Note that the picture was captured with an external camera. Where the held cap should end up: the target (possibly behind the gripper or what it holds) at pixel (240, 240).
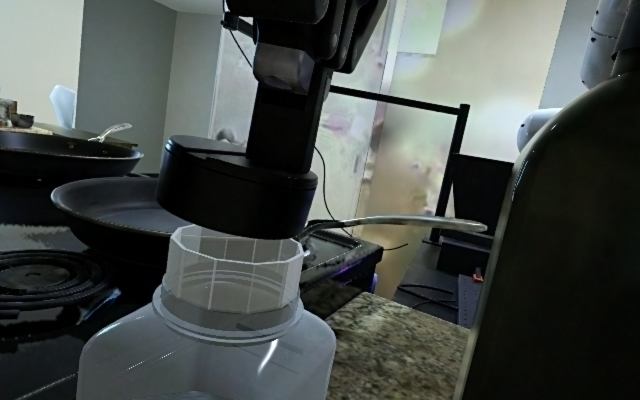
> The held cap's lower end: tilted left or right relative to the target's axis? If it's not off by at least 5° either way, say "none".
Left

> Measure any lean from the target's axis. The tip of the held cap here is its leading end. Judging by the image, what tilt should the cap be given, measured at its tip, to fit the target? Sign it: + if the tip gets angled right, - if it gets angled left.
6°

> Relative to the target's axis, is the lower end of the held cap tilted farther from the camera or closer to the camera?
Farther

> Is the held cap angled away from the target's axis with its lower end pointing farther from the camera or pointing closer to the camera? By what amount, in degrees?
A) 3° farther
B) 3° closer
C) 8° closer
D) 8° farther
A

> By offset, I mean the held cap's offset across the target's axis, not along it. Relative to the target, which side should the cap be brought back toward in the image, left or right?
Right

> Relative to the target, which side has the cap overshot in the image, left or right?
Left

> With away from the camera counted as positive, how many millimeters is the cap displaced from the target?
2.5 mm
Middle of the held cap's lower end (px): (232, 211)
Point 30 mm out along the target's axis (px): (251, 161)
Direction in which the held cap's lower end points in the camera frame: [-0.28, 0.94, 0.18]
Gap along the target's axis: 10.3 mm
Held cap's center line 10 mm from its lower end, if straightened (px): (236, 185)
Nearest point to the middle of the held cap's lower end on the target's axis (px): (244, 214)
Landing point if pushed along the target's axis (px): (228, 237)
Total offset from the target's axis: 5.0 mm
